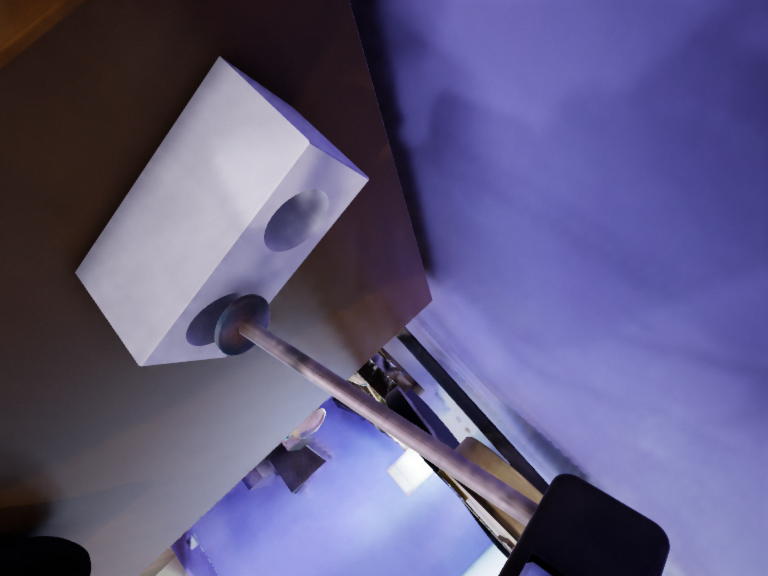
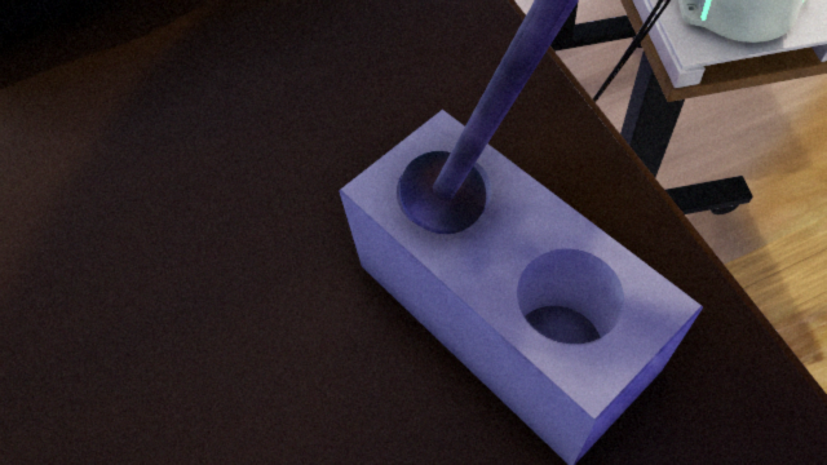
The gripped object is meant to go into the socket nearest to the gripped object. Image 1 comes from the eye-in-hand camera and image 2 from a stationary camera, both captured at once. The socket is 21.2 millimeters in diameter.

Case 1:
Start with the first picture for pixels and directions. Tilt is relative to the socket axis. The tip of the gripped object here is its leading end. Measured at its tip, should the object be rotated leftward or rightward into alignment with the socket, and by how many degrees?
Rightward, 13°

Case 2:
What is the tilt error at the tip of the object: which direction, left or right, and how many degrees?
Left, 13°

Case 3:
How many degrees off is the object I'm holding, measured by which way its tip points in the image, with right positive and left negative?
-13°

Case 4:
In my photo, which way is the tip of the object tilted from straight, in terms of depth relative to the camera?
Away from the camera

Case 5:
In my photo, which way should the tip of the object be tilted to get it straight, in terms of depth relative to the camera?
Toward the camera

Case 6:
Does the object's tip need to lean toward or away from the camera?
It needs to lean toward the camera.

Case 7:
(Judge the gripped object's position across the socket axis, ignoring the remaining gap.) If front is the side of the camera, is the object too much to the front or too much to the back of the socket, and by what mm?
Too much to the back, 1.0 mm.

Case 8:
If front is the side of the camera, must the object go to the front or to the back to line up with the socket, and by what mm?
To the front, 1.0 mm.

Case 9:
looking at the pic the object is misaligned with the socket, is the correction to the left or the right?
to the left
